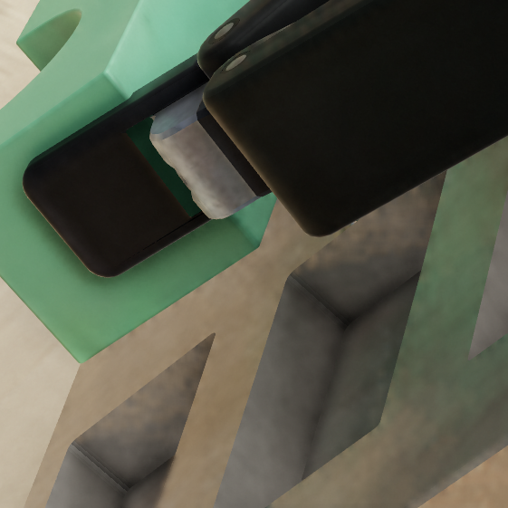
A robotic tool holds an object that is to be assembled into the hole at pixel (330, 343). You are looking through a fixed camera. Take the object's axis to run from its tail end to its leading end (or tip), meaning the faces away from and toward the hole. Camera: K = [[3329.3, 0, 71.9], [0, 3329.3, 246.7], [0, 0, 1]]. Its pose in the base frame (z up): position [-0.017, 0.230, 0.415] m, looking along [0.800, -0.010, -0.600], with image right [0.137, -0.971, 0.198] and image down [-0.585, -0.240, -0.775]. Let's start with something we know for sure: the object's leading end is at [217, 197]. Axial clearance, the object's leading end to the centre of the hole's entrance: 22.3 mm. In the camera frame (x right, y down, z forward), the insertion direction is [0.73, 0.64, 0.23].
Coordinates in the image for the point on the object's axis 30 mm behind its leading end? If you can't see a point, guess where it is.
[99, 65]
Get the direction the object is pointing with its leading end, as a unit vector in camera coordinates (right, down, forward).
[0.65, 0.72, 0.24]
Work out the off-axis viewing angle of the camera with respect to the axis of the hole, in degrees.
72 degrees
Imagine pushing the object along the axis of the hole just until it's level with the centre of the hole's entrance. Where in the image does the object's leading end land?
[313, 283]
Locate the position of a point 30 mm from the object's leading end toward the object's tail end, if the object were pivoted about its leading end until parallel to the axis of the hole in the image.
[85, 79]
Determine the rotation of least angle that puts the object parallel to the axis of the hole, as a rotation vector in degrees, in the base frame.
[-6, -1, 3]
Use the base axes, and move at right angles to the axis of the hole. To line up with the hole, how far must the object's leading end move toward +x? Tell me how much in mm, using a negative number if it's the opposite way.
-28
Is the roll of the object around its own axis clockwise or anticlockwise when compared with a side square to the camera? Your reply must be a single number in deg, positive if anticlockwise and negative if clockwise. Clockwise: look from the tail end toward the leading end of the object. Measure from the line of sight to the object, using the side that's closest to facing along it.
-27
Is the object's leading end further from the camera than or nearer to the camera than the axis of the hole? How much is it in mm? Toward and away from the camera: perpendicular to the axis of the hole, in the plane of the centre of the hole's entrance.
Further, 29 mm
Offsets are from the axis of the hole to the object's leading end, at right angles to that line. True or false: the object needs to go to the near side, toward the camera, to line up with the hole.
True
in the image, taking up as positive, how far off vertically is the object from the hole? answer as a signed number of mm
+5 mm
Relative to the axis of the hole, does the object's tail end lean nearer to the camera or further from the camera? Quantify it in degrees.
0 degrees
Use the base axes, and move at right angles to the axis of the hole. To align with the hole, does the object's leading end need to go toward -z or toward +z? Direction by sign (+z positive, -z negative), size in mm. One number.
+10
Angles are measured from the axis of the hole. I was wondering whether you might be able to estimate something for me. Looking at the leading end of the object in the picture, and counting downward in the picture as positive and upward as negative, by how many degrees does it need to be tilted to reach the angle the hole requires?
-6°
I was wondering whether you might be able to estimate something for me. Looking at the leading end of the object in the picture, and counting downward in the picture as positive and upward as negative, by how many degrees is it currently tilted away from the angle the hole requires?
+6°
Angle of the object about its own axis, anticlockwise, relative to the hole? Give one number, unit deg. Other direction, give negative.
+4
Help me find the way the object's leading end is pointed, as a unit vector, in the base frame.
[-0.14, -0.81, -0.57]
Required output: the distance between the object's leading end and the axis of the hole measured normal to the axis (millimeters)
29 mm
